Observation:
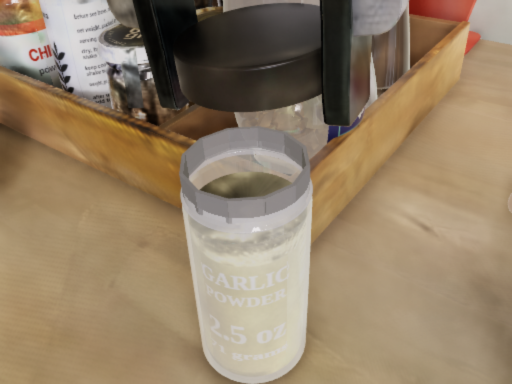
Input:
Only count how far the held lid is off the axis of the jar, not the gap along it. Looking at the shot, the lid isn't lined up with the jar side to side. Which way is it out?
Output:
Right
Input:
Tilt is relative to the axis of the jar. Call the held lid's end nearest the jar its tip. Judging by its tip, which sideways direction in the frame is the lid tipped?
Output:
Right
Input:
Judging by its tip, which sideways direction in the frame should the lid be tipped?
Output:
Left
